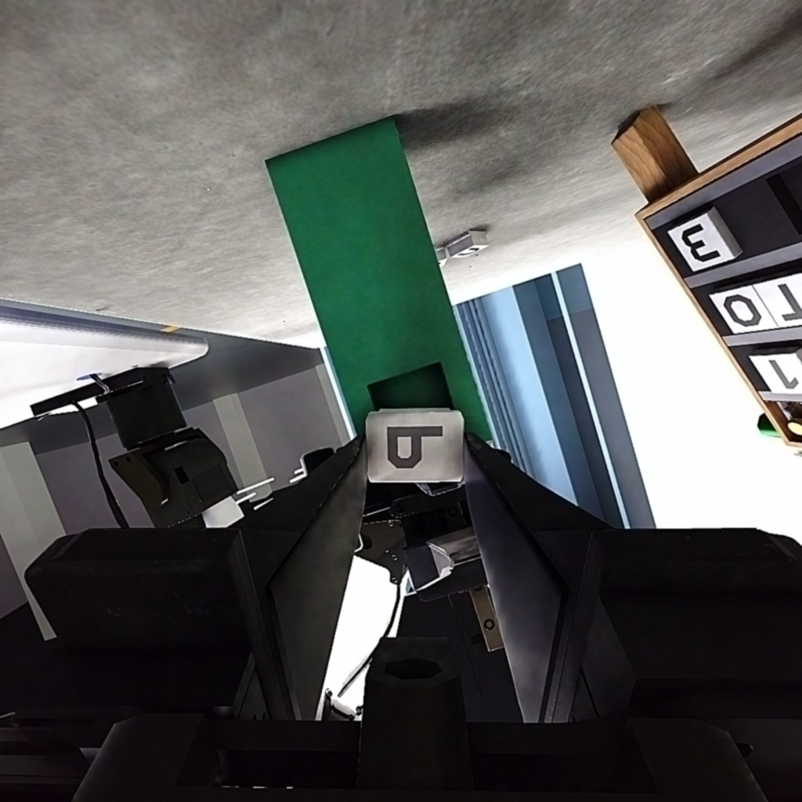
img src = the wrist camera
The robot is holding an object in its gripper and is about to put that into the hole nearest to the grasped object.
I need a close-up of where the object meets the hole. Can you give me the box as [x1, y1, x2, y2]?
[260, 310, 560, 610]
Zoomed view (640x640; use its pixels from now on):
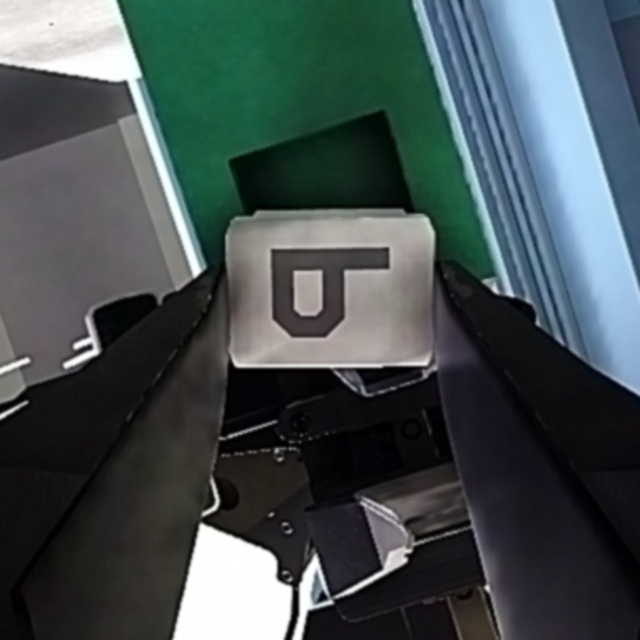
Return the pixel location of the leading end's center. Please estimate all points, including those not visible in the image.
[330, 279]
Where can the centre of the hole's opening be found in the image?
[330, 210]
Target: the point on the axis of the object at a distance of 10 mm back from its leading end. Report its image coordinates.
[330, 291]
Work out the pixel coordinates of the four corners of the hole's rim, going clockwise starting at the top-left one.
[227, 160], [385, 108], [433, 259], [276, 309]
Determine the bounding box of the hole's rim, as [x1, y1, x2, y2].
[227, 108, 433, 309]
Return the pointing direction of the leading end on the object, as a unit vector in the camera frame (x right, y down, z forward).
[0.03, -0.09, 1.00]
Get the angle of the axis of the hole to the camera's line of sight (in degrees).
6
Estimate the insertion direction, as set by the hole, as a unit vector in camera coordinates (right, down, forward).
[0.02, -0.09, 1.00]
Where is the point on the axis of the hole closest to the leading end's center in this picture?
[330, 212]
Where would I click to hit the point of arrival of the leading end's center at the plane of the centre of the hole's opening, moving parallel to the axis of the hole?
[330, 274]
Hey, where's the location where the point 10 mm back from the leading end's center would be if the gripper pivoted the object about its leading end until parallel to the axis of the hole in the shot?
[331, 291]
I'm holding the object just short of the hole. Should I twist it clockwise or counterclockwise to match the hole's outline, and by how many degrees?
Counterclockwise, 17 degrees.
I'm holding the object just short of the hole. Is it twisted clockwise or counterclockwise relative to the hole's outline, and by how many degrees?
Clockwise, 17 degrees.
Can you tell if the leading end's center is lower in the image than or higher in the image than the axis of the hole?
Lower
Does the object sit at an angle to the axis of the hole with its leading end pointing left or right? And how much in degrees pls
1° right
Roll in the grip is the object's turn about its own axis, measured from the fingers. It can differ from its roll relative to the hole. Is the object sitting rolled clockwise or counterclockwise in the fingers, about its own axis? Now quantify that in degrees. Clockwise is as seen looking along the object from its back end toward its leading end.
0°
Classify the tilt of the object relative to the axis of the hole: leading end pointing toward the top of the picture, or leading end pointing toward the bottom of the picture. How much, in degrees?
0°
